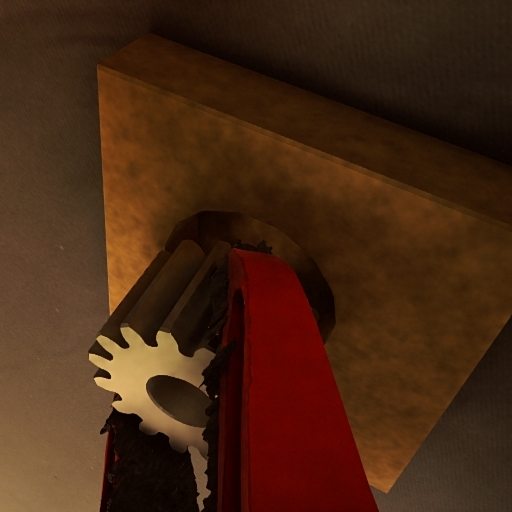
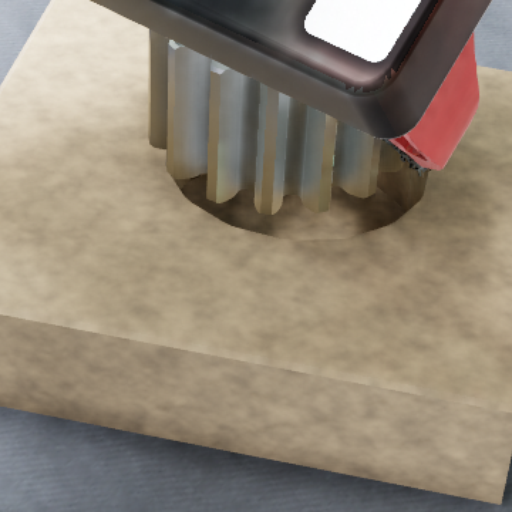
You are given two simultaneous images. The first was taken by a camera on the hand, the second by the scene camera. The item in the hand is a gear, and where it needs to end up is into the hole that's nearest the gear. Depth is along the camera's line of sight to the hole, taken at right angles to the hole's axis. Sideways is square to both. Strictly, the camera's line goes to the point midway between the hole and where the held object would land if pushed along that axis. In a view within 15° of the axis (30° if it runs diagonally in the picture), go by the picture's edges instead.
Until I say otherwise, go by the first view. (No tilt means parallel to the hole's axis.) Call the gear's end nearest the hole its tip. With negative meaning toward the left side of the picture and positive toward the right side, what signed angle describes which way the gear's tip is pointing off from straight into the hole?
-4°
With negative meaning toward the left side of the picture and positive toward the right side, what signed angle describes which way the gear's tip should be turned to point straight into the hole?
+4°
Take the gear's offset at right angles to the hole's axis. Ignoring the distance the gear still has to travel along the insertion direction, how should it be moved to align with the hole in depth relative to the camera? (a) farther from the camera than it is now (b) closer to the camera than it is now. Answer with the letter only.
b
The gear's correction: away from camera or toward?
Toward the camera.
